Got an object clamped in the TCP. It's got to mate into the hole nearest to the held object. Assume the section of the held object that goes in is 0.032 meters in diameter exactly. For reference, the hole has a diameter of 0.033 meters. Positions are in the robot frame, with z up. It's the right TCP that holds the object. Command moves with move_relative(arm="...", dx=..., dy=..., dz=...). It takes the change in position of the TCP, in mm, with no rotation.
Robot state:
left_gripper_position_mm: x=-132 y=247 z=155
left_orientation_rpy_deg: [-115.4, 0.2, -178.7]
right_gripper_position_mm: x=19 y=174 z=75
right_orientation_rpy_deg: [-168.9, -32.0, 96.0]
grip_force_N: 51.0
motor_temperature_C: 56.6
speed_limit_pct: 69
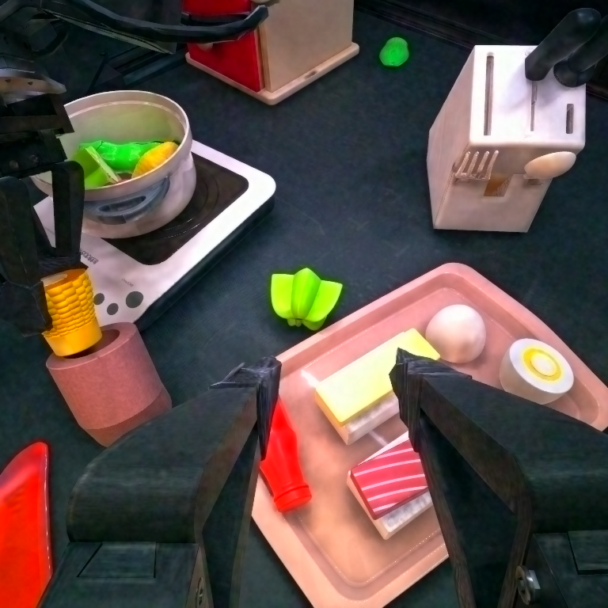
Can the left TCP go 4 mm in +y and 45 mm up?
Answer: move_relative(arm="left", dx=0, dy=4, dz=45)
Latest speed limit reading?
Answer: 69%
